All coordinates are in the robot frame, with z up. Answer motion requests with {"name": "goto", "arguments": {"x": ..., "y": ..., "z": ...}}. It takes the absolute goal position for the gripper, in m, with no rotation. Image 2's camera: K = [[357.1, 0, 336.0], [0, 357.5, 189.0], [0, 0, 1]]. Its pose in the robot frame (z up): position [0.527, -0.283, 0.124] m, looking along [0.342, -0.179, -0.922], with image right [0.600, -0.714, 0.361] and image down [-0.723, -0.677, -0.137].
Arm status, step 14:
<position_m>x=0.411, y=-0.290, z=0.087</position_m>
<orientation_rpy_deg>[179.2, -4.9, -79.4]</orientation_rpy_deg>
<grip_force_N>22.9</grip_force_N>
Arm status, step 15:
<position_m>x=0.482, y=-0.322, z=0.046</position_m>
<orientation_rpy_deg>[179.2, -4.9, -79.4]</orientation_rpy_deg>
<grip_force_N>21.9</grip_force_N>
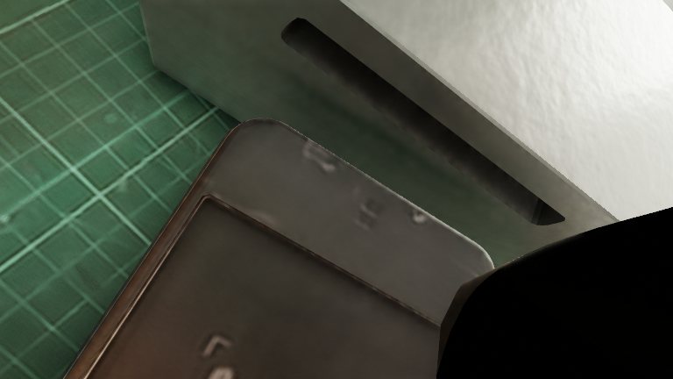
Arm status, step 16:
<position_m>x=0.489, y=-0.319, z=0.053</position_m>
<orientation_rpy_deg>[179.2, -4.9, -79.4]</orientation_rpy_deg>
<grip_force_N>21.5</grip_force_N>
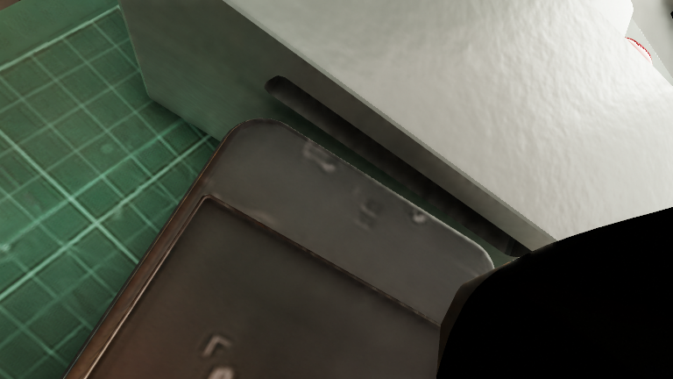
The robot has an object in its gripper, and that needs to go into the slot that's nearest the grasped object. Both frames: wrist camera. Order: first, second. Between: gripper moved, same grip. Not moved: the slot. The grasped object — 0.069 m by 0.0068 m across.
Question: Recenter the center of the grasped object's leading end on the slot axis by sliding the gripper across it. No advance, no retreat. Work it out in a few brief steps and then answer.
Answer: Now at x=0.489, y=-0.319, z=0.053
Move by x=0.001, y=-0.003, z=0.005
x: 0.489 + 0.001 = 0.490
y: -0.319 - 0.003 = -0.322
z: 0.053 + 0.005 = 0.058
So: {"name": "goto", "arguments": {"x": 0.490, "y": -0.322, "z": 0.058}}
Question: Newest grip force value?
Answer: 21.5 N
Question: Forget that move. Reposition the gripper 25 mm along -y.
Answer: {"name": "goto", "arguments": {"x": 0.489, "y": -0.344, "z": 0.053}}
